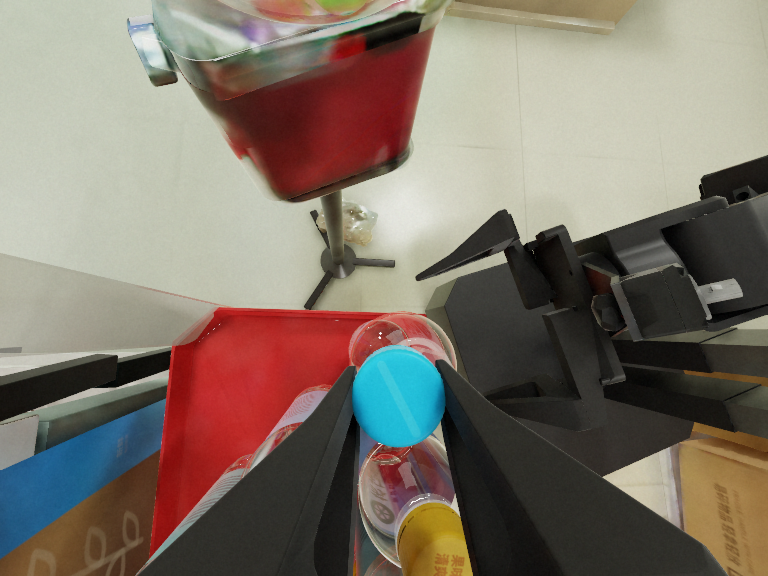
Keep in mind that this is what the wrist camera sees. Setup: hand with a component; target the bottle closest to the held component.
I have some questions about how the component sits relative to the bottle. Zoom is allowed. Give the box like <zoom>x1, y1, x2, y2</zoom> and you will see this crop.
<zoom>280, 260, 480, 460</zoom>
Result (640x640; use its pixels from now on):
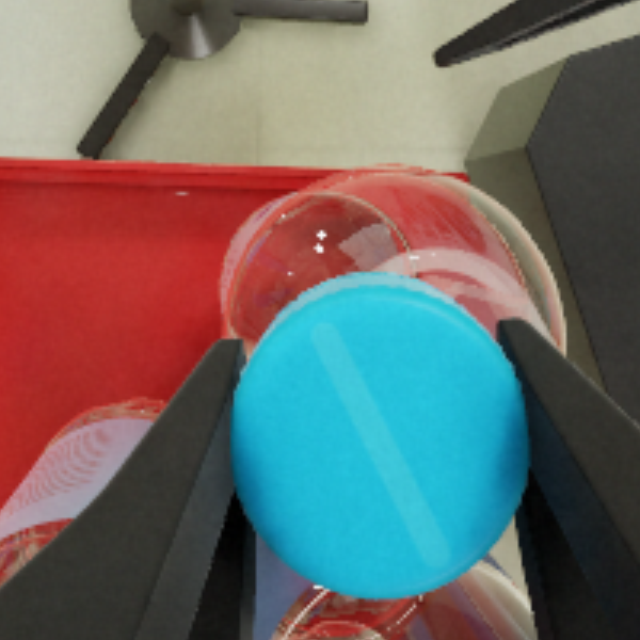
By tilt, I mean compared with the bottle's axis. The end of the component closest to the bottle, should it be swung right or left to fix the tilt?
It should be swung left.
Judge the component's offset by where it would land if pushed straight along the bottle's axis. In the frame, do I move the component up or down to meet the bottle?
up
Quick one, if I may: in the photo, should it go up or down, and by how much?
Up, 1 mm
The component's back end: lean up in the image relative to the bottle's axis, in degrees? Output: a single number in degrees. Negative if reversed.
-0.1
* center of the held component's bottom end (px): [374, 403]
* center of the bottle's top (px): [474, 382]
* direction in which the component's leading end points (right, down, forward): [0.02, 0.14, 0.99]
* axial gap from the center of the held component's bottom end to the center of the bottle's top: 6 mm
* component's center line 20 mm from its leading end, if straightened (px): [408, 441]
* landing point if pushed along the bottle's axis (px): [365, 394]
